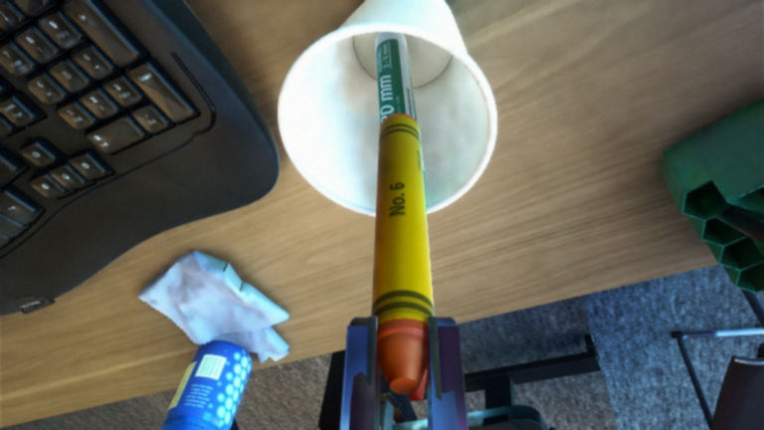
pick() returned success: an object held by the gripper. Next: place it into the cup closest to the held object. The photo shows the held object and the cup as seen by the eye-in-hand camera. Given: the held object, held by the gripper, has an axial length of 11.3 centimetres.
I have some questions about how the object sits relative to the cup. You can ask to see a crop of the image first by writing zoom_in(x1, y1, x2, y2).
zoom_in(170, 0, 600, 430)
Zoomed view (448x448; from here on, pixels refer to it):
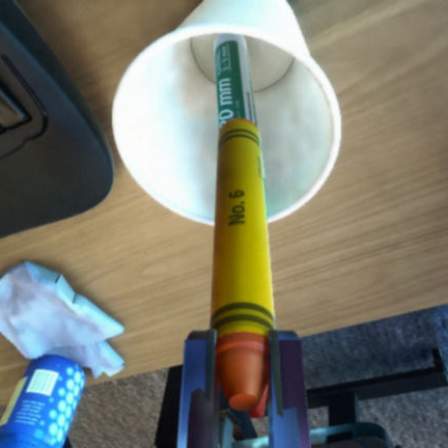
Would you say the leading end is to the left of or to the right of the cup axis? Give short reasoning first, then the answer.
Leading end at [239, 135], cup at [225, 139]
Gap along the axis ≈ 2.8 mm
Pushed straight in, it lands at [239, 132]
Its miss has a component of 12.8 px right
Scale that way ≈ 2.59 px/mm
Offset = 12.8 / 2.59 = 4.9 mm
Final answer: right
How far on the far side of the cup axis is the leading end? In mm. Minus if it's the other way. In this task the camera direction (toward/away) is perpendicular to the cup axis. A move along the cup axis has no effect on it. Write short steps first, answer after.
Leading end at [239, 135], cup at [225, 139]
Gap along the axis ≈ 2.8 mm
Pushed straight in, it lands at [239, 132]
Its miss has a component of 9.7 px to the near side
Scale that way ≈ 2.27 px/mm
Offset = 9.7 / 2.27 = 4.3 mm
Final answer: -4.3
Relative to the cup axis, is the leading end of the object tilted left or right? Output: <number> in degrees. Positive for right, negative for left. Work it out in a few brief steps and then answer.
Leading end at [239, 135]
50 mm back along its center line: [240, 218]
If it were straight, that would be at [225, 217]
The difference has a component of 15.3 px right
At about 3.26 px/mm, that's 15.3 / 3.26 = 4.7 mm
Its tail end leans asin(4.7 / 50) = 5° that way, so its leading end points left
Final answer: -5
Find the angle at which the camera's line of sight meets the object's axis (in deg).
30°
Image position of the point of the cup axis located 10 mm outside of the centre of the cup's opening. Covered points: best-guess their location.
[222, 152]
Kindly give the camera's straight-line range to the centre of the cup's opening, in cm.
21.0 cm
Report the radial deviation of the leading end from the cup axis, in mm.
6.5 mm
